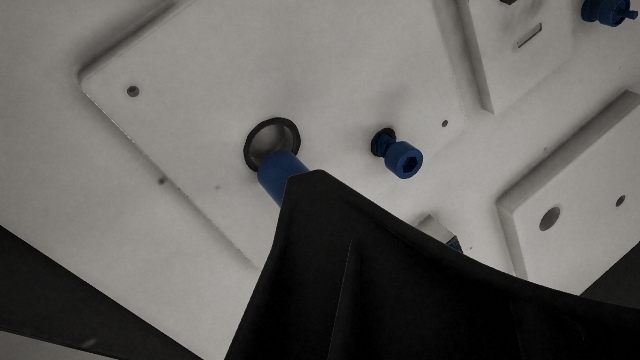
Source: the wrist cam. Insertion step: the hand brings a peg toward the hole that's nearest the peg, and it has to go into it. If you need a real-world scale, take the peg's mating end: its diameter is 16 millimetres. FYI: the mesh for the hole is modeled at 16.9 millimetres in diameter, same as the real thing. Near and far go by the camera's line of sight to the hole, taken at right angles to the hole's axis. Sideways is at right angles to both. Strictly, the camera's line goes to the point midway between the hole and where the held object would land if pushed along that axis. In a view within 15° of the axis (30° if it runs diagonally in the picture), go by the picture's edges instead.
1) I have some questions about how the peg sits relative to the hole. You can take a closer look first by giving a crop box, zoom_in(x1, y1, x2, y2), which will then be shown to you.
zoom_in(200, 90, 340, 230)
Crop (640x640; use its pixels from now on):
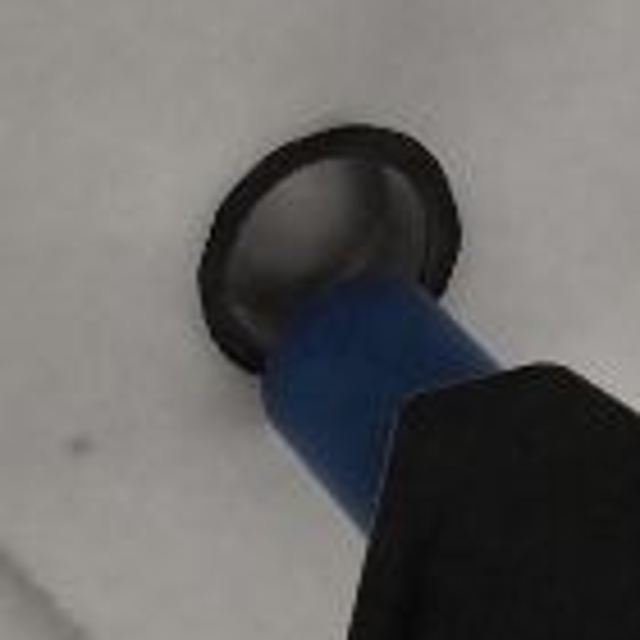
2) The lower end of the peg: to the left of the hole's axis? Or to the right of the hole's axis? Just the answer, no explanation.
Left
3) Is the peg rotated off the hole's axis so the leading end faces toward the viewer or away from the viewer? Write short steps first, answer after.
Leading end at (352, 362)
10 mm back along its center line: (413, 428)
If it were straight, that would be at (407, 424)
The difference has a component of 7.6 px away from the viewer
At about 10.37 px/mm, that's 7.6 / 10.37 = 0.7 mm
Its back end leans asin(0.7 / 10) = 4° that way, so its leading end points toward the viewer
Answer: Toward
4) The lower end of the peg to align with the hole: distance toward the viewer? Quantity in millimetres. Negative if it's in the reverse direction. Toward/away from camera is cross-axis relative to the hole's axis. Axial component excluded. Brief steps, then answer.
Leading end at (352, 362), hole at (332, 260)
Gap along the axis ≈ 4.1 mm
Pushed straight in, it lands at (331, 339)
Its miss has a component of 57.7 px away from the viewer
Scale that way ≈ 10.42 px/mm
Offset = 57.7 / 10.42 = 5.5 mm
Answer: 5.5
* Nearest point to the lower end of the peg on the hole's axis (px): (354, 282)
